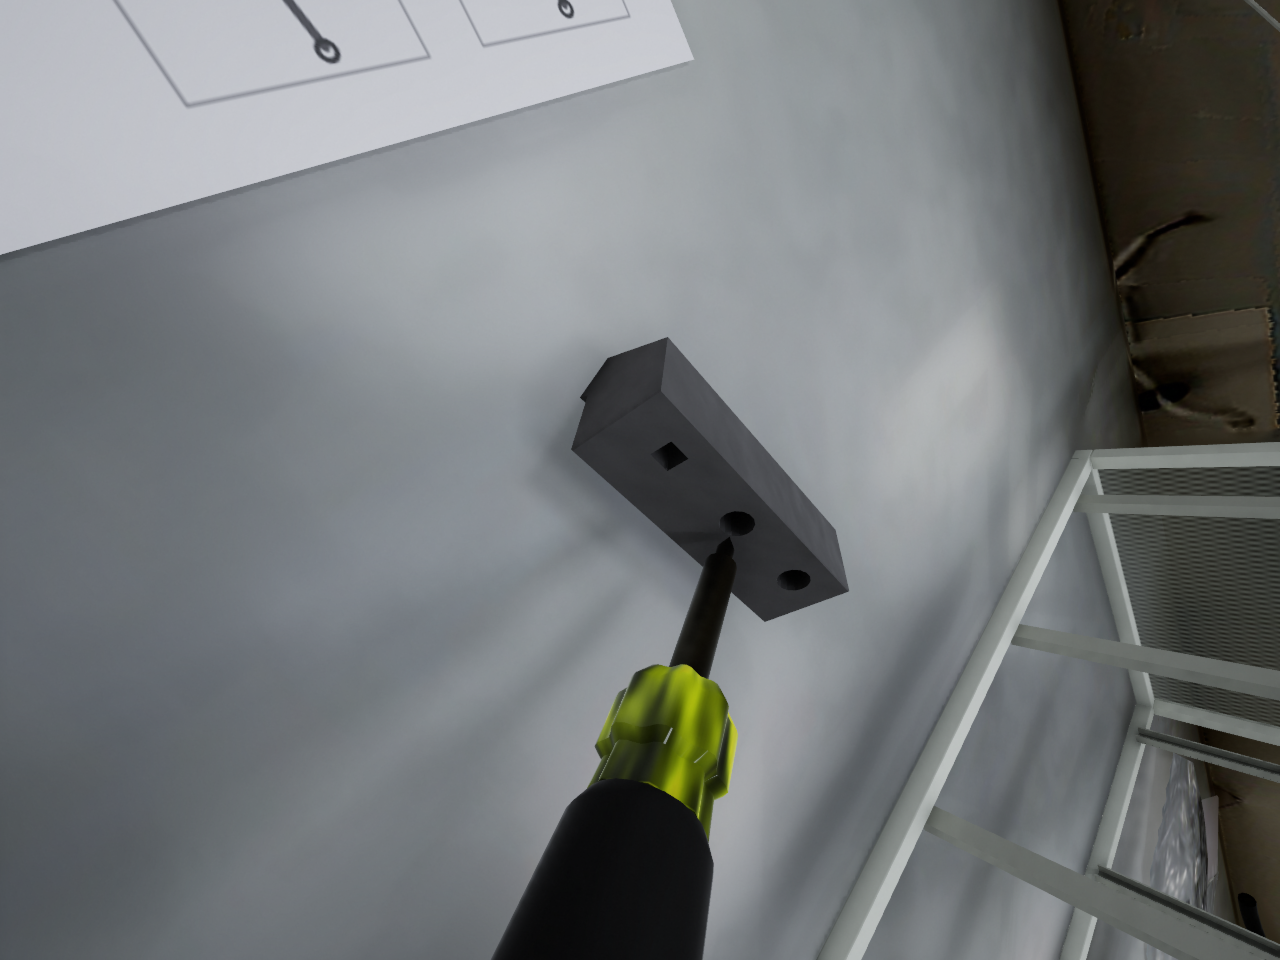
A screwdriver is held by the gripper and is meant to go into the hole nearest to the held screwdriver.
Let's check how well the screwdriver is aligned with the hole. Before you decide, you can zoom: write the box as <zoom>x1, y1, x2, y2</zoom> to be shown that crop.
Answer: <zoom>620, 490, 790, 660</zoom>
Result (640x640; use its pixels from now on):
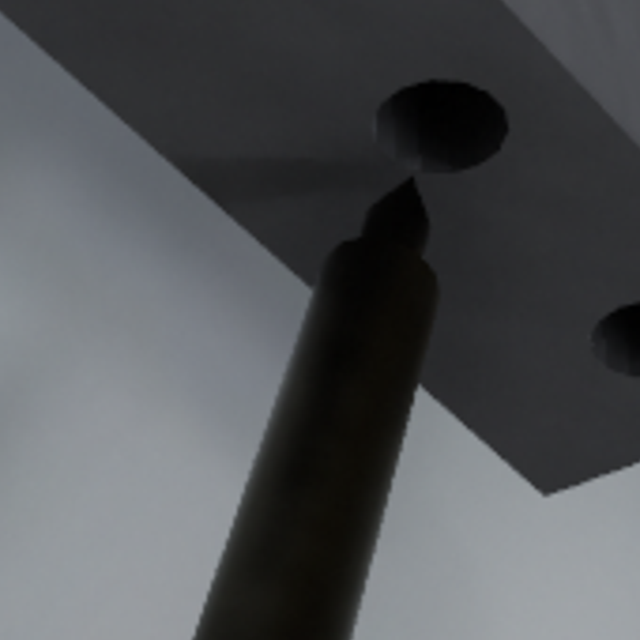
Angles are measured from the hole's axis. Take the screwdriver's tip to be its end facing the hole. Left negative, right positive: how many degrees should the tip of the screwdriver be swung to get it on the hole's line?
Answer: -10°
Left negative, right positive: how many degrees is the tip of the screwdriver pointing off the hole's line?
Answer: 10°
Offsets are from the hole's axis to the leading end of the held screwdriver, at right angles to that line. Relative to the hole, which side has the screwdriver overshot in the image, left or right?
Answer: Left
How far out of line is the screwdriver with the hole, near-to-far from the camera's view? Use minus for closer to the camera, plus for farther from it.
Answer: +4.9 mm
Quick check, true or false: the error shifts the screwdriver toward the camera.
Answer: False
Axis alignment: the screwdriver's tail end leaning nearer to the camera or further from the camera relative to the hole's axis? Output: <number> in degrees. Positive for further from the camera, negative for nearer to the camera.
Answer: -13
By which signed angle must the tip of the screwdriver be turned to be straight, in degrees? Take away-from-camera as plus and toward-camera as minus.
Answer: -13°
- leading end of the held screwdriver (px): (412, 175)
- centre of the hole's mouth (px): (440, 127)
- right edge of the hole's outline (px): (509, 126)
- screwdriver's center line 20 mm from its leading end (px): (366, 327)
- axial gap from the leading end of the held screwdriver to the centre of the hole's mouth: 0.5 mm
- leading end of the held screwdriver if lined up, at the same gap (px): (440, 132)
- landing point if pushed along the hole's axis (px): (412, 171)
